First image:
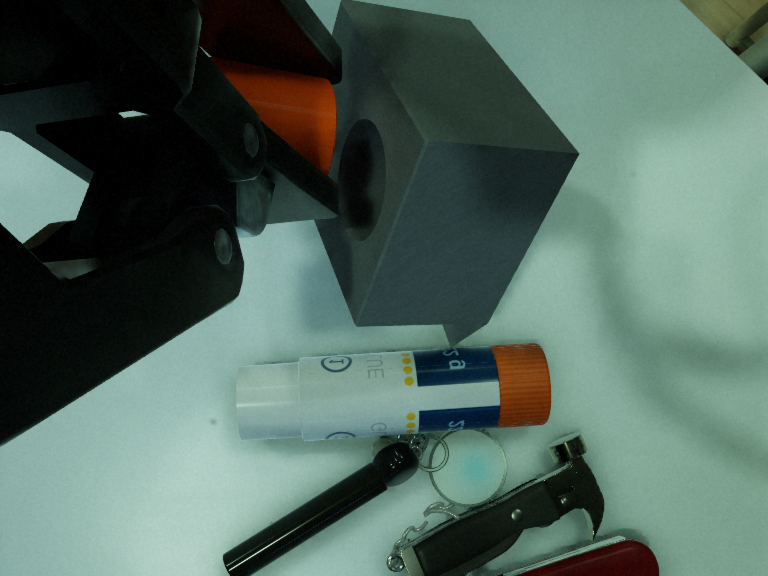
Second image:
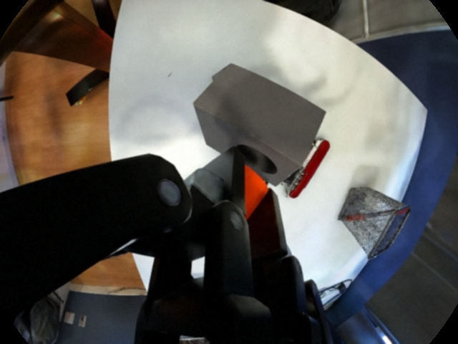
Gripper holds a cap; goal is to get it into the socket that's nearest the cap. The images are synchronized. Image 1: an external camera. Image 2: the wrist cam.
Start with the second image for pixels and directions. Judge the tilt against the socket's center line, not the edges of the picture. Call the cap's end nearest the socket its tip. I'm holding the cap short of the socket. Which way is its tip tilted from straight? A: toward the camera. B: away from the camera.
B
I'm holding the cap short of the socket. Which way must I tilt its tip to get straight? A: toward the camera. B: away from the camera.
A
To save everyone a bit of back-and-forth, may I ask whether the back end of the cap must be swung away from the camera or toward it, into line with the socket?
Away
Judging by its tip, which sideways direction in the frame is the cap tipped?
Right
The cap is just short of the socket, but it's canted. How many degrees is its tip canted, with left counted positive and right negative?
-4.7°
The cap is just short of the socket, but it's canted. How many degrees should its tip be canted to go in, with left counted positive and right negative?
+4.7°
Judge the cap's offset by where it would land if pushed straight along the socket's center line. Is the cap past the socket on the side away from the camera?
No
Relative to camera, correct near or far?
Far
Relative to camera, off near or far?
Near
